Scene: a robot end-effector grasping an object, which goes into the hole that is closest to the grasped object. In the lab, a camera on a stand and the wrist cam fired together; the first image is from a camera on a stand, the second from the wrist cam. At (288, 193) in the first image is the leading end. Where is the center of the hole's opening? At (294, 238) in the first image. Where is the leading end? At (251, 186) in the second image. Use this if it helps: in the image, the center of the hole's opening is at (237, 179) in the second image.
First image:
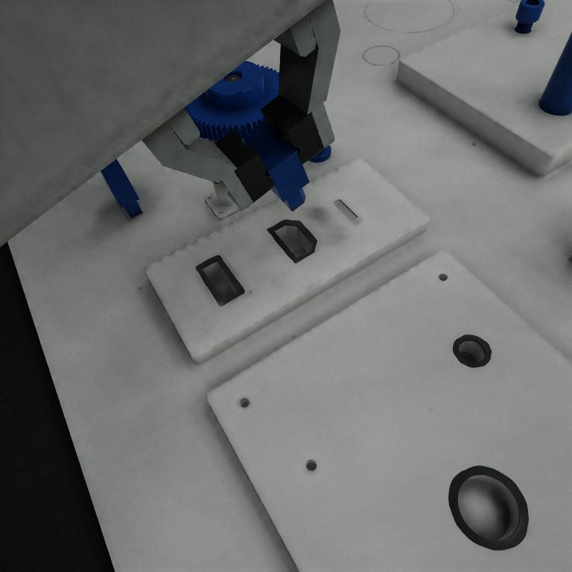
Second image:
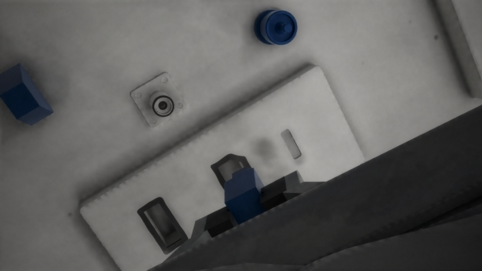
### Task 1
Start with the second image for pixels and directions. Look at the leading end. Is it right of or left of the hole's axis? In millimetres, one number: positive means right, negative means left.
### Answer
-0.4
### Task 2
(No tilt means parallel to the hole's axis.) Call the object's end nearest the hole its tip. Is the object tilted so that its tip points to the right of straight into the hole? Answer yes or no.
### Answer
yes
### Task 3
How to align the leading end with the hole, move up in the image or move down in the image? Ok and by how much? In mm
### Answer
Down, 3.9 mm
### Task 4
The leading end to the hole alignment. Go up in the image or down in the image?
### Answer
Down
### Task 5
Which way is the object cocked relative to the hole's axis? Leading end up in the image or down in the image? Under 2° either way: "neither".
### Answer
Up
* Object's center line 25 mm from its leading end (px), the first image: (267, 149)
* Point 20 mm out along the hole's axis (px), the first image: (291, 206)
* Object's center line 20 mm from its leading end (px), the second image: (254, 210)
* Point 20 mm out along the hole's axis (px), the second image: (250, 193)
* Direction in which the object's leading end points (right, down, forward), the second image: [-0.03, -0.32, 0.95]
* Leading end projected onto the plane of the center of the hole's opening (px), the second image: (236, 170)
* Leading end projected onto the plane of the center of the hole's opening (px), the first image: (292, 231)
